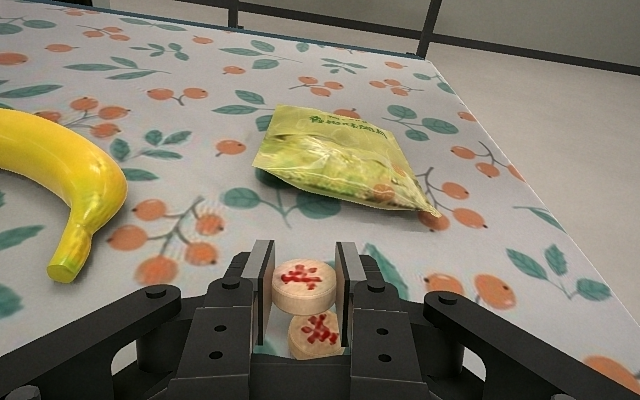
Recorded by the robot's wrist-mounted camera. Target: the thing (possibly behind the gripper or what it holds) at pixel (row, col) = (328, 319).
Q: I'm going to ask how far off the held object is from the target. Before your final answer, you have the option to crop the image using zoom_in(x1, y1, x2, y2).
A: zoom_in(220, 230, 390, 400)
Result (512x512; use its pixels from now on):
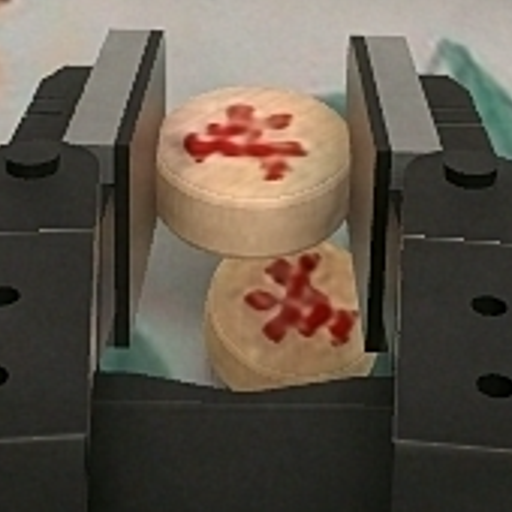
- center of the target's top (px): [298, 298]
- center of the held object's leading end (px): [253, 199]
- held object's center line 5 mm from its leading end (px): [253, 166]
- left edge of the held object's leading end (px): [155, 189]
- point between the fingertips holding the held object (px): [255, 127]
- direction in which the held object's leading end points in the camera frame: [-0.03, 0.91, 0.41]
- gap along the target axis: 23.4 mm
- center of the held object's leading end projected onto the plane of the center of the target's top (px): [230, 317]
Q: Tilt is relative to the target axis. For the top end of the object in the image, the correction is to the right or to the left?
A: right
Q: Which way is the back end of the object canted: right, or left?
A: It's canted left.
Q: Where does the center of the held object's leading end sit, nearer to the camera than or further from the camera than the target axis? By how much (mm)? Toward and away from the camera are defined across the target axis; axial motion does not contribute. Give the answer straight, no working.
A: 5.7 mm nearer
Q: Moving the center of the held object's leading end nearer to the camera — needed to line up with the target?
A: no
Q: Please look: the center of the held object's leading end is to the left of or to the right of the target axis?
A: left
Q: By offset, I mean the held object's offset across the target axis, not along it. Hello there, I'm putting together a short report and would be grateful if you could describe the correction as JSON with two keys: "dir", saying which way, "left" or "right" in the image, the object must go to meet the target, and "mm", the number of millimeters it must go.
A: {"dir": "right", "mm": 8.5}
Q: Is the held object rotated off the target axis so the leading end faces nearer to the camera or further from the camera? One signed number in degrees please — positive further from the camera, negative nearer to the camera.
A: -9.8
